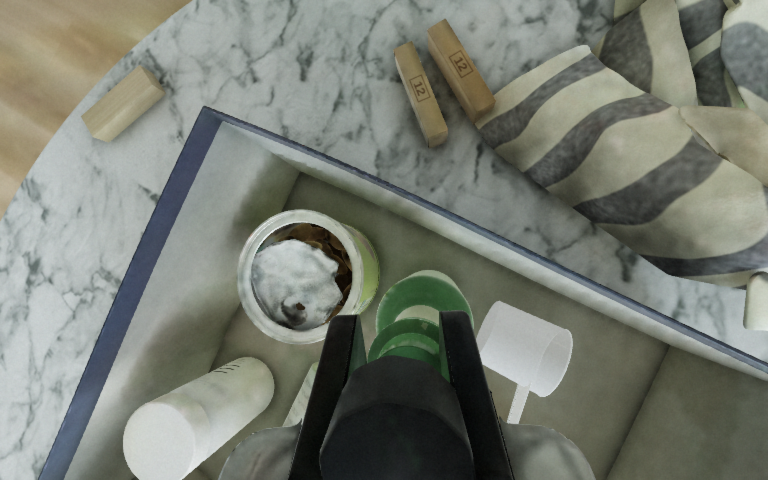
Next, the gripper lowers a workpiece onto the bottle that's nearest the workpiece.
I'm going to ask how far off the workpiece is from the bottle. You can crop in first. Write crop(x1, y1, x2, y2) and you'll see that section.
crop(310, 220, 570, 480)
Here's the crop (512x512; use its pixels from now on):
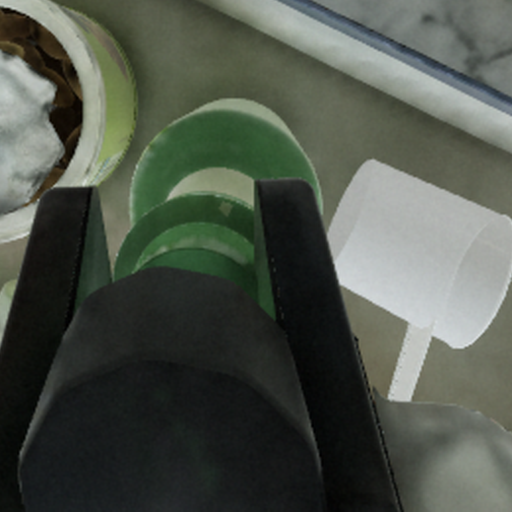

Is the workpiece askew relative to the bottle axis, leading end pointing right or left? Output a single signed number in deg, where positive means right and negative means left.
-7

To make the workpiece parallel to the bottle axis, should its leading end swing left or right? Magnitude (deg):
right, 7°

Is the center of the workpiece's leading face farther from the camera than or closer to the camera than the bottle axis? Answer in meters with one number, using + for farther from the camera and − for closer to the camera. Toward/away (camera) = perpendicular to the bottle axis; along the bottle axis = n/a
-0.0033

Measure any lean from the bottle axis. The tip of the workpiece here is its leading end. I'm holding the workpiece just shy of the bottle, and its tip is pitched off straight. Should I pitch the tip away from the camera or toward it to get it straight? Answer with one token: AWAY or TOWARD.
AWAY

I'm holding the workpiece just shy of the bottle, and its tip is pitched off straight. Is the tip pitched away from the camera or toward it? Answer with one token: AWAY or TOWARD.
TOWARD
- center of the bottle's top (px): [194, 328]
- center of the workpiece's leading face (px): [175, 378]
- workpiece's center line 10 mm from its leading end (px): [170, 457]
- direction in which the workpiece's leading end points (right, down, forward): [0.08, -0.11, 0.99]
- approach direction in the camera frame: [0.16, 0.06, 0.98]
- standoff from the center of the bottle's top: 0.0220 m
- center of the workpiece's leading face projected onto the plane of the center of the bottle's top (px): [196, 301]
